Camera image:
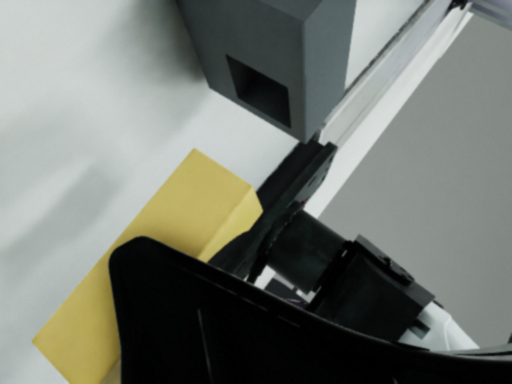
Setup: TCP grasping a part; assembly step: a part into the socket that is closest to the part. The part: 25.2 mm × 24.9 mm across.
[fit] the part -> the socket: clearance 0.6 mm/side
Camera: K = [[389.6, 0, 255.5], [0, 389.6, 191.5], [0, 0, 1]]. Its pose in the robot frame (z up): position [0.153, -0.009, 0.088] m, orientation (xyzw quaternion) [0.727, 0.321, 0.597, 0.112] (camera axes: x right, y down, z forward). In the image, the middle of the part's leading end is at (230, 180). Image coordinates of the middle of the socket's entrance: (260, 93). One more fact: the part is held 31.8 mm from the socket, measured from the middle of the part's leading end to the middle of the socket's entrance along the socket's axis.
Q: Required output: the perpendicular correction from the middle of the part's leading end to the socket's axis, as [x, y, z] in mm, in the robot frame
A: [-4.4, 0.0, -10.7]
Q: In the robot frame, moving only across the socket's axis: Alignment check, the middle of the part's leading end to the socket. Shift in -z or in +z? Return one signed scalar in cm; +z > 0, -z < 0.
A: -1.1
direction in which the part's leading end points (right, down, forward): [0.60, -0.77, 0.21]
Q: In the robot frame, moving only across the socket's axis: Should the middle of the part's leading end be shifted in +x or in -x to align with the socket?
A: -x
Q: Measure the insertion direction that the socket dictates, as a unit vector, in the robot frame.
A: [0.00, 1.00, 0.00]
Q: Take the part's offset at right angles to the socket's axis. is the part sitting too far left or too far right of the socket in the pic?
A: too far right
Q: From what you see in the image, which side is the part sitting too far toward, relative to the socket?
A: The right
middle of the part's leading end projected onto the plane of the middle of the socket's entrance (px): (284, 114)
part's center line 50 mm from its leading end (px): (135, 299)
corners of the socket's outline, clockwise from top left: (225, 53), (287, 87), (291, 129), (237, 98)
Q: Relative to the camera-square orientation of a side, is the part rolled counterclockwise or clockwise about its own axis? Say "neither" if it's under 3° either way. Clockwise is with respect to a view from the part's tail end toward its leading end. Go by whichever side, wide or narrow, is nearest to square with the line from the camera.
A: counterclockwise
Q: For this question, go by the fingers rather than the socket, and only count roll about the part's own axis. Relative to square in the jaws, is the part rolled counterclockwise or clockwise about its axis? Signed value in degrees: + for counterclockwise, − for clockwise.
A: -4
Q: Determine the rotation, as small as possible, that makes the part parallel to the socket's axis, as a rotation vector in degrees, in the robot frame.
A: [0, 0, -1]
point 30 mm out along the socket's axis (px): (208, 155)
